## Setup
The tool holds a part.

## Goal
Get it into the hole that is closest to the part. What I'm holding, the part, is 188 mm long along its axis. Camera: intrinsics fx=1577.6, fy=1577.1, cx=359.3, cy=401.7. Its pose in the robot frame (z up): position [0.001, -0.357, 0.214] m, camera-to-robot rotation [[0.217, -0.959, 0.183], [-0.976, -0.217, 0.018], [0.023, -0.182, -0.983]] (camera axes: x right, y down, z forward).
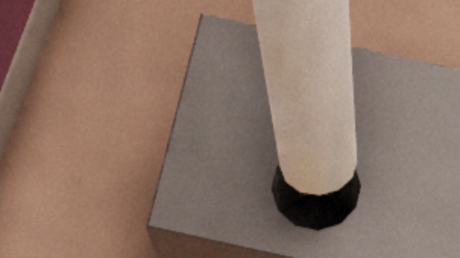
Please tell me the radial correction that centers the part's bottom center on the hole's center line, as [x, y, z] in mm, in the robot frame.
[-0.5, 0.2, 0.0]

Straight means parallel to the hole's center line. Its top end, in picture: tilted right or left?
left

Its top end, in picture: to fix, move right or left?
right

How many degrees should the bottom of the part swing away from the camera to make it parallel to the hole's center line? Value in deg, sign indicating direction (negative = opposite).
18

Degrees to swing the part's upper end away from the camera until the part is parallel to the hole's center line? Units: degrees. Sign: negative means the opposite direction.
-18

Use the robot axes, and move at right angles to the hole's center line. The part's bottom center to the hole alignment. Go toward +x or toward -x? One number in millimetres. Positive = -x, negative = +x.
0.5

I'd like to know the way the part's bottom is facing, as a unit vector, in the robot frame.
[-0.28, -0.13, -0.95]

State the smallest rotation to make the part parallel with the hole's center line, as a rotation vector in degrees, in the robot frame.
[8, -17, 0]

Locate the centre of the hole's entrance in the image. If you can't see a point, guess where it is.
[316, 187]

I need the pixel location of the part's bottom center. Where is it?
[318, 163]

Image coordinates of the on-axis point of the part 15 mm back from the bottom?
[308, 75]

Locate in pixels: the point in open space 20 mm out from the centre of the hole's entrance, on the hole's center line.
[315, 126]

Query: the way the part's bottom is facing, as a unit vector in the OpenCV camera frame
[0.04, 0.47, 0.88]

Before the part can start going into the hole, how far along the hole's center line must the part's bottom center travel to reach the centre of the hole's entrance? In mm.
6.9 mm

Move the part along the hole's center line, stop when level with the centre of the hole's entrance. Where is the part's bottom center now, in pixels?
[318, 183]

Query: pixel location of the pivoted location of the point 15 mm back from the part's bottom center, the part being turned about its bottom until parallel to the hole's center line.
[318, 115]
